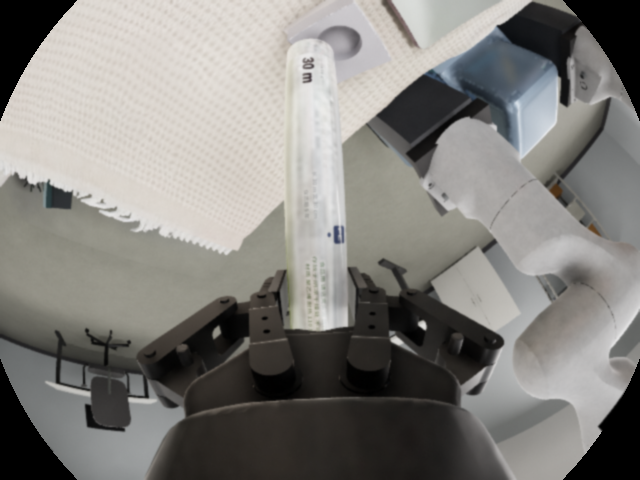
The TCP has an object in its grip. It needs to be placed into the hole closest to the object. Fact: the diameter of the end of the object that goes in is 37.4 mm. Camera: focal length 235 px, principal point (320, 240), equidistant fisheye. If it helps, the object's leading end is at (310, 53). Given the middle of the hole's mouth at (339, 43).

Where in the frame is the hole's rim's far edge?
(340, 60)
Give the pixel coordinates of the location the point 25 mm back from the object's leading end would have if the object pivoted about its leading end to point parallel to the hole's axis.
(311, 70)
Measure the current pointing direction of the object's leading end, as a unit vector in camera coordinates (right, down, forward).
[-0.03, -1.00, -0.02]
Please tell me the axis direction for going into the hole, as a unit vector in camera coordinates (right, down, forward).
[-0.05, -0.98, 0.19]
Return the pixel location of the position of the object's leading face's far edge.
(313, 66)
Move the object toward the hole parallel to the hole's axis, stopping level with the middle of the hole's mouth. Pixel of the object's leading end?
(309, 47)
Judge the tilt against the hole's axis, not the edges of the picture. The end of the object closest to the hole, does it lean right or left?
It leans right.
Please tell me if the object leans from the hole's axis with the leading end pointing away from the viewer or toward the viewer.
Toward
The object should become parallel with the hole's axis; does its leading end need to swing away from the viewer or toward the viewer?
Away
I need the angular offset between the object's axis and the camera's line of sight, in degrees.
45.4°
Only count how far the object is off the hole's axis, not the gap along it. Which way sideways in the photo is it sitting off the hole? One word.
left
